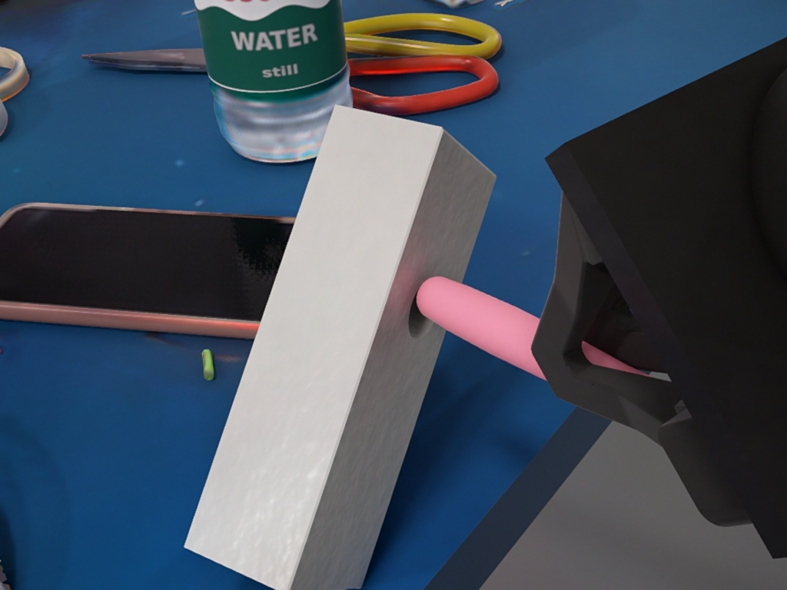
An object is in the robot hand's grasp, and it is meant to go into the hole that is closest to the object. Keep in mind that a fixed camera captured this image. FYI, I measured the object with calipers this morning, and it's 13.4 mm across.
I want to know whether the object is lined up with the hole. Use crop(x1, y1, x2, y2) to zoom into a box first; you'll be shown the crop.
crop(370, 120, 650, 400)
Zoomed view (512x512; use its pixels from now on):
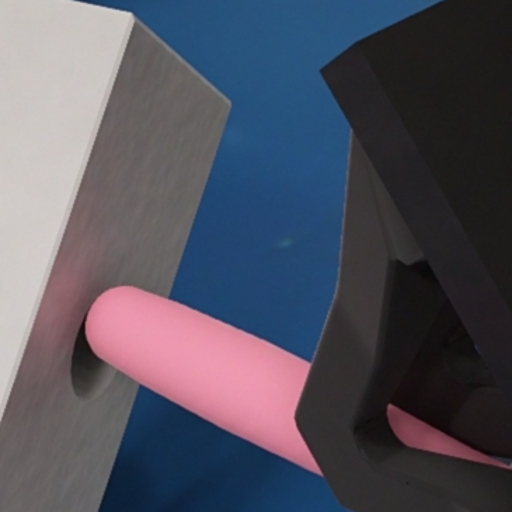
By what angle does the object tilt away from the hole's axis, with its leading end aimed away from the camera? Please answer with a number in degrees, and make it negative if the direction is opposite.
21
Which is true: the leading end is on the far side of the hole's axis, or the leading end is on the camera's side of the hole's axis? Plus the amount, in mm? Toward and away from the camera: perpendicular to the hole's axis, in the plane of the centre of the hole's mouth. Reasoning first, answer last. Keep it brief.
Leading end at (112, 320), hole at (100, 345)
Gap along the axis ≈ 4.0 mm
Pushed straight in, it lands at (89, 313)
Its miss has a component of 19.5 px towards the camera
Scale that way ≈ 2.83 px/mm
Offset = 19.5 / 2.83 = 6.9 mm
Answer: 6.9 mm to the camera's side
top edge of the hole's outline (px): (117, 289)
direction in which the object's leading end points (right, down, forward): [-0.60, -0.30, 0.74]
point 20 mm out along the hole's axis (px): (216, 380)
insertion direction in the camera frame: [-0.85, -0.25, 0.46]
